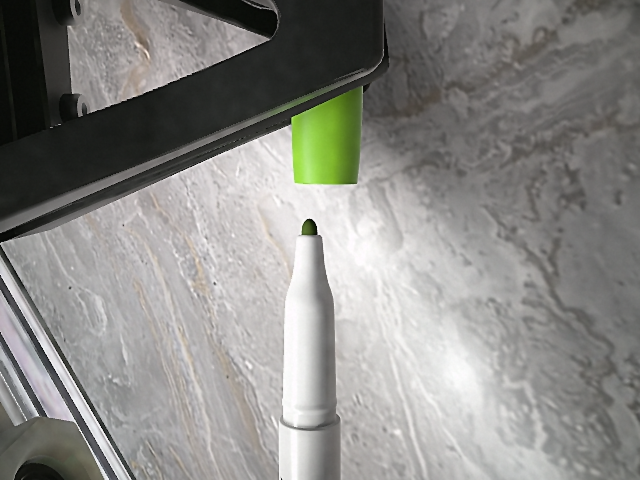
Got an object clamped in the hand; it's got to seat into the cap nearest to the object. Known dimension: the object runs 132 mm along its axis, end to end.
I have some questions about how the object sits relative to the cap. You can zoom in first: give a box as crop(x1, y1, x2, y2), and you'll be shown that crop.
crop(130, 100, 420, 390)
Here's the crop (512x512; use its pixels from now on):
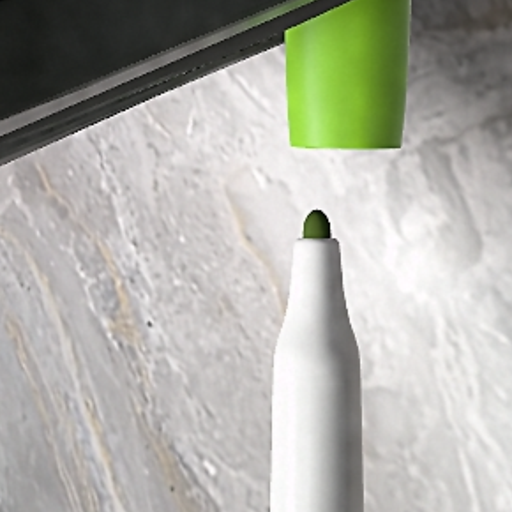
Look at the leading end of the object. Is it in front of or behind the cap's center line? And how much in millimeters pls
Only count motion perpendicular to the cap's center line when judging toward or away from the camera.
Unclear from this view: somewhere between 26.0 mm in front and 5.0 mm in front. A closer look or another angle would help.
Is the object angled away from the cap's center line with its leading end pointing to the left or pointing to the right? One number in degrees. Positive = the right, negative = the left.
-1
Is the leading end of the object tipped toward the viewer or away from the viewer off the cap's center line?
Away
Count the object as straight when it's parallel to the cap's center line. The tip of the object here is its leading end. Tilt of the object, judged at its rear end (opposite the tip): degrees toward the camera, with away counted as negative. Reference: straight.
5°
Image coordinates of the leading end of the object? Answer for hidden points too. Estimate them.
(316, 208)
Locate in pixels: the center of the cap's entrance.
(345, 147)
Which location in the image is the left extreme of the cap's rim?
(296, 146)
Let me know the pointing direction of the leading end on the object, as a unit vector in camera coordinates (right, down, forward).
[0.00, -1.00, -0.05]
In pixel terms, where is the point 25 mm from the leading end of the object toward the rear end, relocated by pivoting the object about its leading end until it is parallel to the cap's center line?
(314, 475)
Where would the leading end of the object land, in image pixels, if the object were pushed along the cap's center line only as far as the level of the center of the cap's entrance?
(317, 149)
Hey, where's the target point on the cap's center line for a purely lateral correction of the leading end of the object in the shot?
(344, 201)
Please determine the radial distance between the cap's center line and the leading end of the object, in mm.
8.2 mm
